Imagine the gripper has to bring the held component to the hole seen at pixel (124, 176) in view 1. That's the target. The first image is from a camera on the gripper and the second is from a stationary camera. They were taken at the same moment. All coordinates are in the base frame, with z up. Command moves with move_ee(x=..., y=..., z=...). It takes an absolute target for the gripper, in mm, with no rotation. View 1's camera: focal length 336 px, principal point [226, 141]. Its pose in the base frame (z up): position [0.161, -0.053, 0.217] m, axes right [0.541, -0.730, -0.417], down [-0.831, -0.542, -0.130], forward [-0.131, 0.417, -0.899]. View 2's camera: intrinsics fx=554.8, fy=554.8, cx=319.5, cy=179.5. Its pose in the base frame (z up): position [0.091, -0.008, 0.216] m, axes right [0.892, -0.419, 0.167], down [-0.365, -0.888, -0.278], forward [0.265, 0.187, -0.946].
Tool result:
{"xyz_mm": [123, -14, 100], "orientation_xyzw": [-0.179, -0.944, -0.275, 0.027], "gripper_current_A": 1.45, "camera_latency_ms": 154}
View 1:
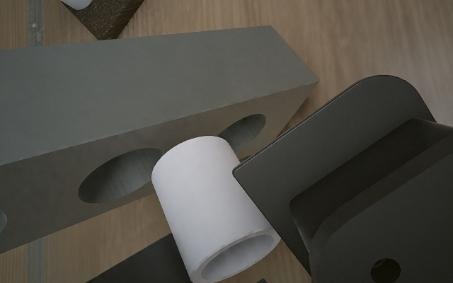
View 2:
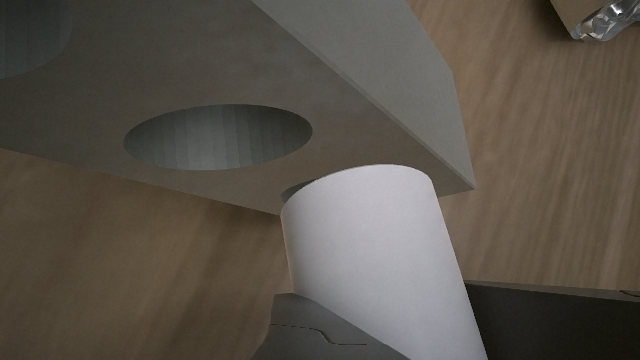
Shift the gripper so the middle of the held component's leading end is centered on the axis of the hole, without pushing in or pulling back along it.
move_ee(x=96, y=-6, z=103)

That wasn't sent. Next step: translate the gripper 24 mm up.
move_ee(x=123, y=-14, z=124)
